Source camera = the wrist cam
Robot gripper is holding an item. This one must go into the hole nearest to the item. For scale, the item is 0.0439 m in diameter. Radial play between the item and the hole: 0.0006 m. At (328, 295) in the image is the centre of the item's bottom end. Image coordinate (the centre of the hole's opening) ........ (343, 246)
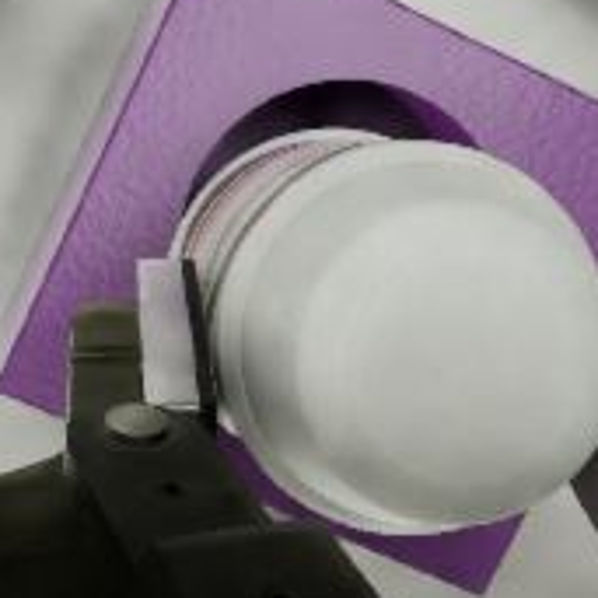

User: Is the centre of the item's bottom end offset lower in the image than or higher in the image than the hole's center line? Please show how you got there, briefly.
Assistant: Leading end at (328, 295), hole at (343, 246)
Gap along the axis ≈ 6.6 mm
Pushed straight in, it lands at (319, 286)
Its miss has a component of 39.5 px down in the image
Scale that way ≈ 7.22 px/mm
Offset = 39.5 / 7.22 = 5.5 mm
Final answer: lower
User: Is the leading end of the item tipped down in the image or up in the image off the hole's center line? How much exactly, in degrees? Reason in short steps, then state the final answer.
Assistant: Leading end at (328, 295)
50 mm back along its center line: (413, 339)
If it were straight, that would be at (422, 398)
The difference has a component of 58.0 px up in the image
At about 9.79 px/mm, that's 58.0 / 9.79 = 5.9 mm
Its tail end leans asin(5.9 / 50) = 7° that way, so its leading end points down in the image
Final answer: down, 7°
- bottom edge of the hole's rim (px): (339, 406)
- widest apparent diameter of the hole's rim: 334 px
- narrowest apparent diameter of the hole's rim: 319 px
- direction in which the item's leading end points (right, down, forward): [-0.05, -0.08, 1.00]
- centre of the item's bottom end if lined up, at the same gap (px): (353, 254)
